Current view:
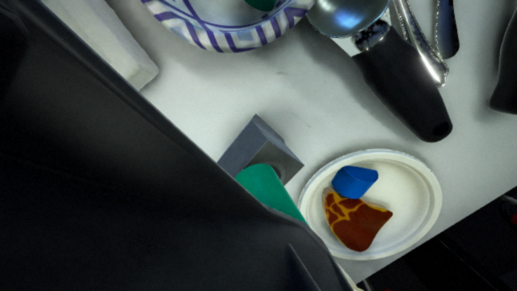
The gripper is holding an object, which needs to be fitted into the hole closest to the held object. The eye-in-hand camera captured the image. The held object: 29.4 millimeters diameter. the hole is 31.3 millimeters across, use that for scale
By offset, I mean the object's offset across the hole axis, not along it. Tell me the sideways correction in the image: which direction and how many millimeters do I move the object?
Right, 5.1 mm
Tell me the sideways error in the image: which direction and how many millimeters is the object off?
Left, 5.1 mm
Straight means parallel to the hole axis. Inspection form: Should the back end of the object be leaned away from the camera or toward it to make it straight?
The back end should be leaned 6° toward the camera.
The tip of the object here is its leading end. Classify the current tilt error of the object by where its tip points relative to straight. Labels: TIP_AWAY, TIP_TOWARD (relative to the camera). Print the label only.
TIP_TOWARD
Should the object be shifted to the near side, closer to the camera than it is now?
No
